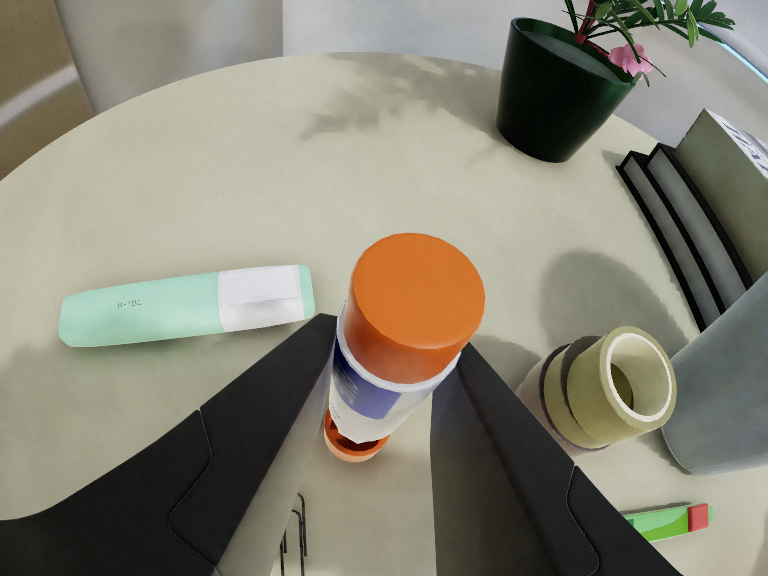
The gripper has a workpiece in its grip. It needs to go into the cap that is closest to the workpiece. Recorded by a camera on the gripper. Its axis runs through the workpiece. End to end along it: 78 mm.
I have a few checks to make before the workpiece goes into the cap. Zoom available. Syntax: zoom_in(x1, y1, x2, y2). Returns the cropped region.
zoom_in(290, 340, 440, 490)
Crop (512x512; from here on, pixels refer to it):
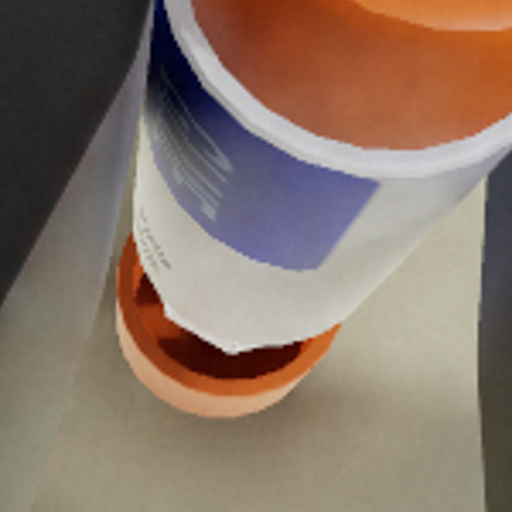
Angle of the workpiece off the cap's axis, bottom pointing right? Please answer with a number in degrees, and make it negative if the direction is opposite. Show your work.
Bottom at [241, 263]
50 mm back along its center line: [330, 74]
If it were straight, that would be at [320, 67]
The difference has a component of 10.4 px right
At about 17.69 px/mm, that's 10.4 / 17.69 = 0.6 mm
Its back end leans asin(0.6 / 50) = 1° that way, so its bottom points left
Final answer: -1
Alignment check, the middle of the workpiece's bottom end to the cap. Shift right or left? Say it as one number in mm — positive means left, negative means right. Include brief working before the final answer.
Bottom at [241, 263], cap at [232, 284]
Gap along the axis ≈ 2.5 mm
Pushed straight in, it lands at [239, 269]
Its miss has a component of 6.3 px right
Scale that way ≈ 10.79 px/mm
Offset = 6.3 / 10.79 = 0.6 mm
Final answer: +0.6
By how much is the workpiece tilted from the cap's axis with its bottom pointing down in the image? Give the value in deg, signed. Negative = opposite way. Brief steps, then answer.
Bottom at [241, 263]
50 mm back along its center line: [330, 74]
If it were straight, that would be at [320, 67]
The difference has a component of 6.7 px down in the image
At about 16.53 px/mm, that's 6.7 / 16.53 = 0.4 mm
Its back end leans asin(0.4 / 50) = 0° that way
Final answer: 0
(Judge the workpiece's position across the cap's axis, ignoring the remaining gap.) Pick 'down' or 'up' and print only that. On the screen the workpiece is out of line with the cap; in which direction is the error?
up
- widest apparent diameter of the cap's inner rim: 199 px
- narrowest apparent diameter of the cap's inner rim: 188 px
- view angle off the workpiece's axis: 14°
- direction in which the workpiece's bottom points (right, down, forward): [-0.15, 0.52, 0.84]
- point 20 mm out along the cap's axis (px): [253, 232]
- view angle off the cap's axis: 13°
